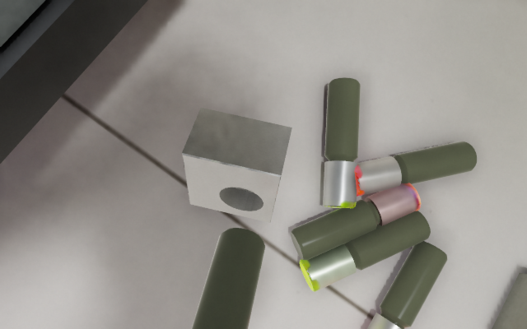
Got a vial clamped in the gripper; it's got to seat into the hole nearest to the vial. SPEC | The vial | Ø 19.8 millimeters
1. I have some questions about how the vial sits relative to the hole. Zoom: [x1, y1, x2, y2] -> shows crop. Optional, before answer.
[120, 109, 340, 329]
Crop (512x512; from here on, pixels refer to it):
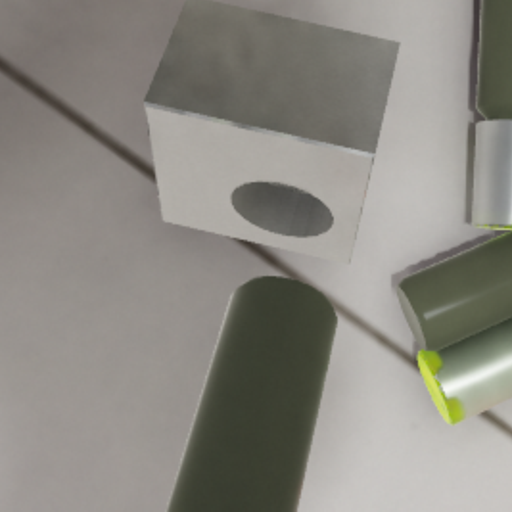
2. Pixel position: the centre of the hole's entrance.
[281, 210]
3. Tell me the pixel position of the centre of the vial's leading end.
[286, 301]
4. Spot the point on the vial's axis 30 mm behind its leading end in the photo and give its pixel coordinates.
[244, 465]
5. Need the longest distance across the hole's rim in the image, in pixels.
106 px
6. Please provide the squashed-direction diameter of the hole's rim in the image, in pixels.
50 px
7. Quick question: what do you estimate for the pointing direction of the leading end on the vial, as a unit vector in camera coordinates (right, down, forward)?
[0.19, -0.76, 0.63]
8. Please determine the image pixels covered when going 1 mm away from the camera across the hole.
2.3
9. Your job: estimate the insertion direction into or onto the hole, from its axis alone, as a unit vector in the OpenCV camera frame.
[0.21, -0.80, 0.56]
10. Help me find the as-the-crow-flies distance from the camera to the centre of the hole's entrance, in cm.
18.7 cm
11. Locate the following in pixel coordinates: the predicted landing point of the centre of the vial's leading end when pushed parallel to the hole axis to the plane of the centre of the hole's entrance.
[314, 194]
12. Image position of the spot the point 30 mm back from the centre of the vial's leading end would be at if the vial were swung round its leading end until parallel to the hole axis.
[242, 469]
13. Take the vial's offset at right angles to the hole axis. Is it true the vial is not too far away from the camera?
Yes
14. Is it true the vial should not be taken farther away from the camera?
No
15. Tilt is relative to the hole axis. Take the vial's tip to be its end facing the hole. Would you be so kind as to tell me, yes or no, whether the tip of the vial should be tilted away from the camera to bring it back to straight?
No
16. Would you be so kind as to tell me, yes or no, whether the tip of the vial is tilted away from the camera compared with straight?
Yes
